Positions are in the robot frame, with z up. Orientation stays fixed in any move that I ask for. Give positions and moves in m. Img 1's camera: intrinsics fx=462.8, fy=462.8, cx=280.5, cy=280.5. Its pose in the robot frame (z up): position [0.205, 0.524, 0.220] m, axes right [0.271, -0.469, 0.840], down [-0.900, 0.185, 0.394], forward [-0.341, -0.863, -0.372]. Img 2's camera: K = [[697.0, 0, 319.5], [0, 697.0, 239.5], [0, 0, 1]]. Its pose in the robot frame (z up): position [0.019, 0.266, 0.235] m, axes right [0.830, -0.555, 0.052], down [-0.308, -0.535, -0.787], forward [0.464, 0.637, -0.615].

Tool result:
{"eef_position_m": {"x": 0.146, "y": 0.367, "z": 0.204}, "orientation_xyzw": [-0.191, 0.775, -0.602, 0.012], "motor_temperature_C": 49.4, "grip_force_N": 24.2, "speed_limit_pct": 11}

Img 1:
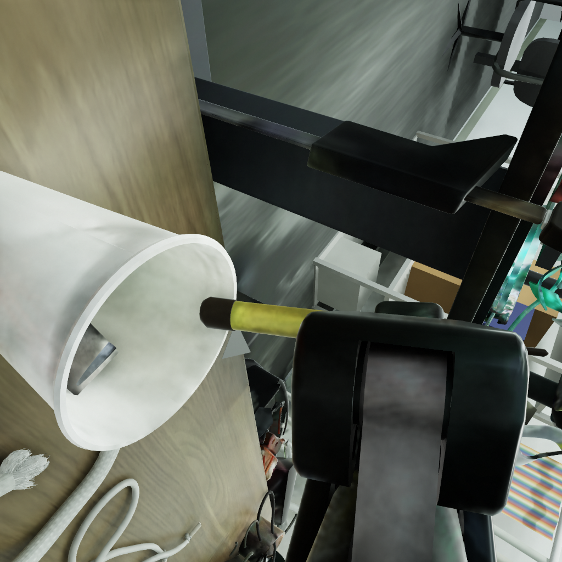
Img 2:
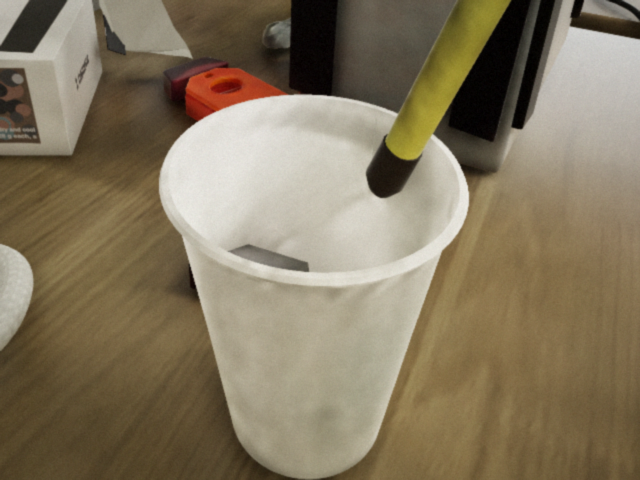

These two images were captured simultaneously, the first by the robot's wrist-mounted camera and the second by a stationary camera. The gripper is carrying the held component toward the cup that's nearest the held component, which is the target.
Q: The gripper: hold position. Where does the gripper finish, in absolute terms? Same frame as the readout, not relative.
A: {"x": 0.146, "y": 0.367, "z": 0.204}
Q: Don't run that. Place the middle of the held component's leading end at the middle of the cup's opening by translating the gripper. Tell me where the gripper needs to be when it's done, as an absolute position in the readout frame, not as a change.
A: {"x": 0.136, "y": 0.385, "z": 0.202}
